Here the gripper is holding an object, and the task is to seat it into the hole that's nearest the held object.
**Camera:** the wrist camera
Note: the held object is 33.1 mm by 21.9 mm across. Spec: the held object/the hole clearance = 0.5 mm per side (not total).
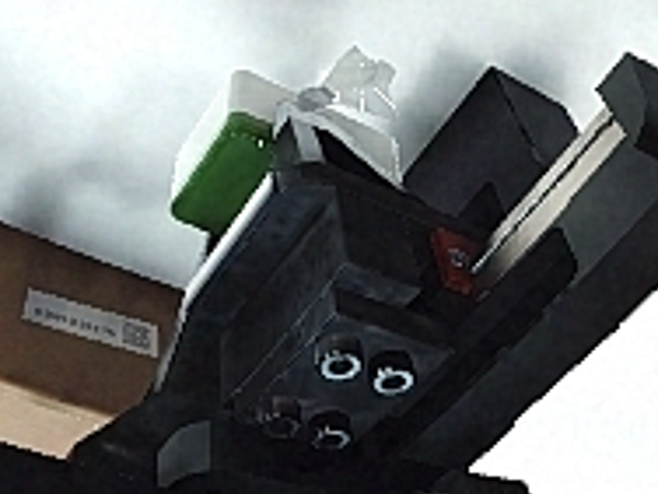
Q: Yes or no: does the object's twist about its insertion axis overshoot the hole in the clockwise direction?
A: Yes

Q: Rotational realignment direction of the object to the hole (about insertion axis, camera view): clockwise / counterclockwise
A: counterclockwise

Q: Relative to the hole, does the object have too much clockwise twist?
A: Yes.

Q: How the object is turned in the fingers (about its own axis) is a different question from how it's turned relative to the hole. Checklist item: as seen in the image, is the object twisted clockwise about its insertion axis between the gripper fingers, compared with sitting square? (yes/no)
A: Yes

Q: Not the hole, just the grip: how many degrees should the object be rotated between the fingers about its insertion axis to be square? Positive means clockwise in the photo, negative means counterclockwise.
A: -6.3°
